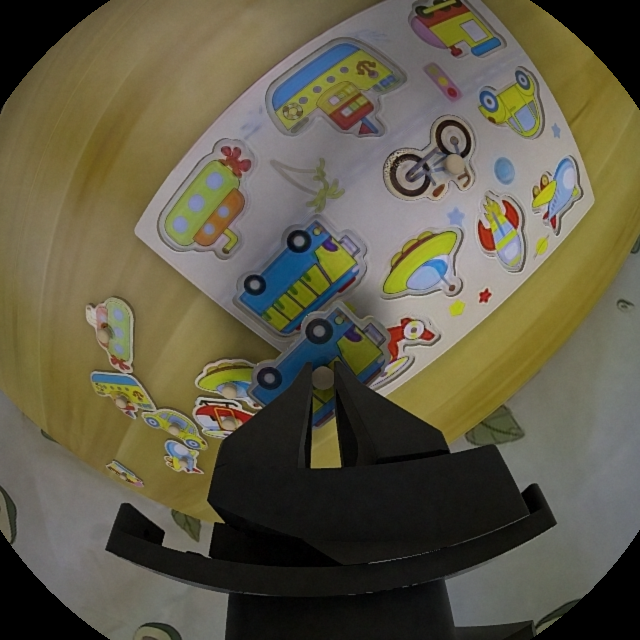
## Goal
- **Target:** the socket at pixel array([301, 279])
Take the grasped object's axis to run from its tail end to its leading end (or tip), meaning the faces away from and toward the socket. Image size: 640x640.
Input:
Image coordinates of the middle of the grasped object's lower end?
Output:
(321, 368)
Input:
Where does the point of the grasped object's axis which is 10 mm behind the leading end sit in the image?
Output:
(322, 376)
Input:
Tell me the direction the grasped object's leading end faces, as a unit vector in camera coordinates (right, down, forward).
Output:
[-0.04, -0.21, 0.98]
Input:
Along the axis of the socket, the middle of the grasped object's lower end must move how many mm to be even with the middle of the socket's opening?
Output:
32.3 mm
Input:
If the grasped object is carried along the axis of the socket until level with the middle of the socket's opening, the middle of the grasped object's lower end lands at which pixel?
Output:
(318, 336)
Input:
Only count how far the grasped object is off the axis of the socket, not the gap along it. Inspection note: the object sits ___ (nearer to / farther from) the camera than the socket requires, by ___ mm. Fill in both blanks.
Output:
Farther from, 38.9 mm
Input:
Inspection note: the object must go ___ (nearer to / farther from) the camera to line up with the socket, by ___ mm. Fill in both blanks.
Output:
Nearer to, 38.9 mm
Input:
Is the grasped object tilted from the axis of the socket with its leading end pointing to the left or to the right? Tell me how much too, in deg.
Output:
0°
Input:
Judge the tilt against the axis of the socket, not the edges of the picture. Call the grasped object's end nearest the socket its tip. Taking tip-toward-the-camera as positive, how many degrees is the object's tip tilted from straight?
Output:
-16 degrees
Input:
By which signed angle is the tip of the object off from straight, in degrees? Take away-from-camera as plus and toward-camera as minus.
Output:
+16°
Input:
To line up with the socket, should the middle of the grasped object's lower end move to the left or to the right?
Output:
Left
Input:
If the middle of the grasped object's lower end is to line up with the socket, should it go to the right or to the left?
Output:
Left
